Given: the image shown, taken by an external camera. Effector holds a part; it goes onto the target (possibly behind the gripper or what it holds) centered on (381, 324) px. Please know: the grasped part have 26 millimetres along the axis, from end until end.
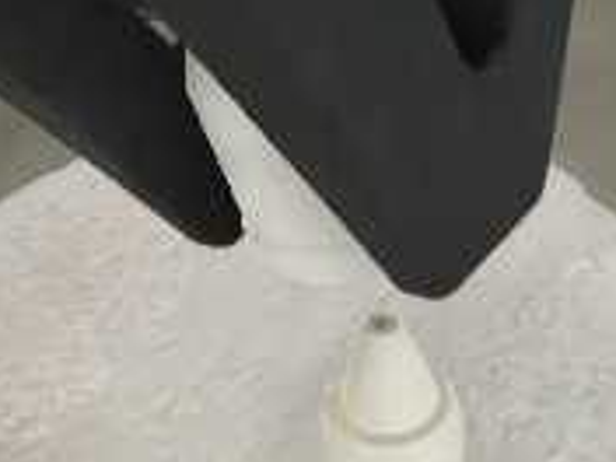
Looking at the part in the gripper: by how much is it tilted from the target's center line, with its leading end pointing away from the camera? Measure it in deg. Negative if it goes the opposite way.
-9

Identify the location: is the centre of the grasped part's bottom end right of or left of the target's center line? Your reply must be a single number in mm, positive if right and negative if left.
0.2

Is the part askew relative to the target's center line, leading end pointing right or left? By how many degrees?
12 degrees right

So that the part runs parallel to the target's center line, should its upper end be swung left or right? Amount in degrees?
12 degrees right

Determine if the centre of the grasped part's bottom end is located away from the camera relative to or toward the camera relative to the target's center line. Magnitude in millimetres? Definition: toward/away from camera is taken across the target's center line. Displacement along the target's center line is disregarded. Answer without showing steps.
0.3 mm toward

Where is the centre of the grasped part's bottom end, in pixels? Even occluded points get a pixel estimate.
[373, 210]

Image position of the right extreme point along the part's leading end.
[497, 180]

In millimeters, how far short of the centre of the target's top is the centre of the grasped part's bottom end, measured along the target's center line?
12.5 mm

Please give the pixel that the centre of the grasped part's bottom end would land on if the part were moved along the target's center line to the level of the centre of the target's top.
[383, 326]
